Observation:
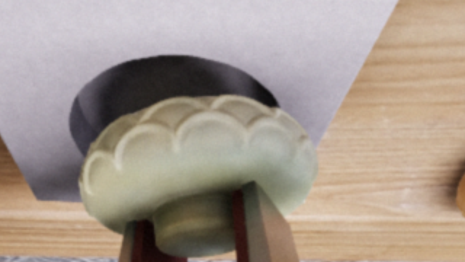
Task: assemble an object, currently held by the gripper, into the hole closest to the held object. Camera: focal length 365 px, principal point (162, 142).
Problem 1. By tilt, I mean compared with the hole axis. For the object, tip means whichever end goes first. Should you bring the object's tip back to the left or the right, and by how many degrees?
The right, 7°
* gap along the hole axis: 8.9 mm
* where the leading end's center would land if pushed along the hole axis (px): (193, 135)
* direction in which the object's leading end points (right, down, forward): [-0.06, -0.83, 0.55]
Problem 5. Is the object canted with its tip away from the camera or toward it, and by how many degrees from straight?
Tip toward the camera, 4°
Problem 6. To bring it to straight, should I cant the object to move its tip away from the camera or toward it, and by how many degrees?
Tip away from the camera, 4°
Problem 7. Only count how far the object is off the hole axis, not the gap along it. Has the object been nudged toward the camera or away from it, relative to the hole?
Toward it
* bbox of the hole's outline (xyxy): [69, 54, 284, 191]
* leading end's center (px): (193, 158)
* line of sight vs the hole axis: 52 degrees
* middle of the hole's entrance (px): (174, 138)
